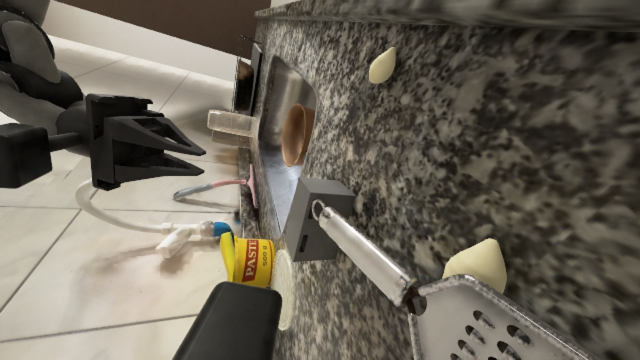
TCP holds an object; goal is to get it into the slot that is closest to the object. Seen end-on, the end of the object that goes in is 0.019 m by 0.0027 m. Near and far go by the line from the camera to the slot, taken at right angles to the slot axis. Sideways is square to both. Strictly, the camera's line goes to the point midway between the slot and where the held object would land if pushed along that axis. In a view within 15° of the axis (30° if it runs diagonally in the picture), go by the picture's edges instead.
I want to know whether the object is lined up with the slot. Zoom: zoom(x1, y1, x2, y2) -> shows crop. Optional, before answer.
zoom(270, 160, 370, 260)
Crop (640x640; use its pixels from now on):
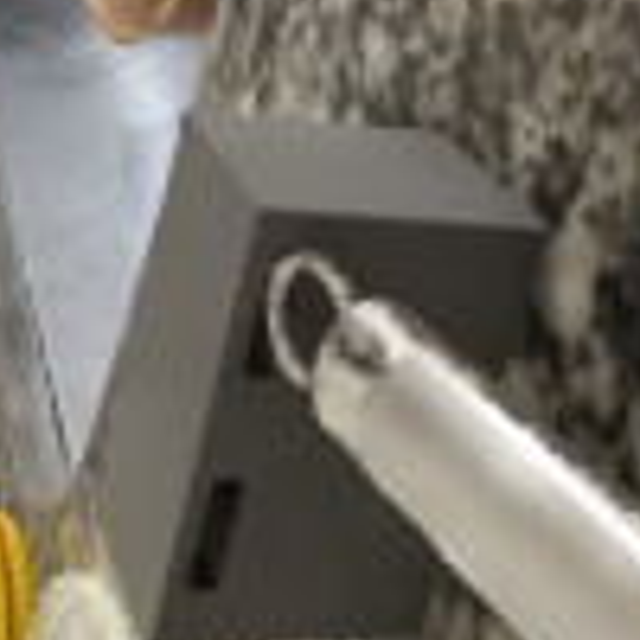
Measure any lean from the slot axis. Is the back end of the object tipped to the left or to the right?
right
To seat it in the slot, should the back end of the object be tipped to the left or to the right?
left
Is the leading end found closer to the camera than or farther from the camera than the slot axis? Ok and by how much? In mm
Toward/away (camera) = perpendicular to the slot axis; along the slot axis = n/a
Closer, 5.0 mm
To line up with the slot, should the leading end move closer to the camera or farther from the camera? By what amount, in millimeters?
Farther, 5.0 mm
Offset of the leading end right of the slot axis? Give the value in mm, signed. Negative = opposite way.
+2.8
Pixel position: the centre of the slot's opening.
(272, 315)
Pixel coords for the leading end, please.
(273, 283)
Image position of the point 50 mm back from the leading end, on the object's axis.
(465, 464)
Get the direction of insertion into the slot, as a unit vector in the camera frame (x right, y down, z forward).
[-0.36, -0.38, 0.85]
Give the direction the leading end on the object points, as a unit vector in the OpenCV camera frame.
[-0.49, -0.35, 0.80]
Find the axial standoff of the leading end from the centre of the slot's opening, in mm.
0.2 mm
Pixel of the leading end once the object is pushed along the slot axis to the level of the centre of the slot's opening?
(272, 282)
